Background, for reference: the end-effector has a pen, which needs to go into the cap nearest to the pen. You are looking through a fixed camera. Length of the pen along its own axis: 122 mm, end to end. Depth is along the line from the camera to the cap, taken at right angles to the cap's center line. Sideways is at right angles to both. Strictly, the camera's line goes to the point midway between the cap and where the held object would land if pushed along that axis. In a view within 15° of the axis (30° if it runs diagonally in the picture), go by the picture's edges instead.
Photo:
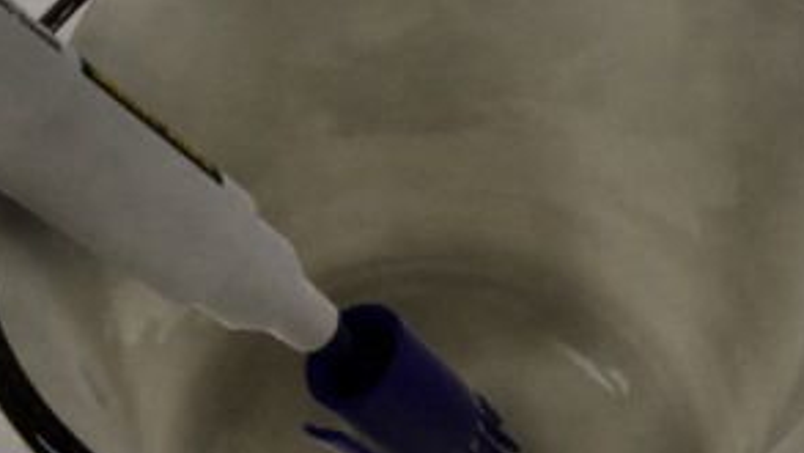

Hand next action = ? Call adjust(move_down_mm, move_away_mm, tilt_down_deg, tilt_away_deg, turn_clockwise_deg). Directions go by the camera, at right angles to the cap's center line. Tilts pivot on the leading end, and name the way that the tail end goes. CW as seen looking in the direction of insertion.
adjust(0.0, 0.0, -2, -1, 0)
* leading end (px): [349, 351]
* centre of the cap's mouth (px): [352, 353]
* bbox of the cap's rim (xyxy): [311, 310, 395, 399]
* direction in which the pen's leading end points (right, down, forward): [0.55, 0.48, 0.69]
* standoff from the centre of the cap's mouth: 0.1 cm
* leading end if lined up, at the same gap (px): [349, 351]
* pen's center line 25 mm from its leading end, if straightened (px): [232, 256]
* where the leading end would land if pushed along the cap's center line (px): [352, 354]
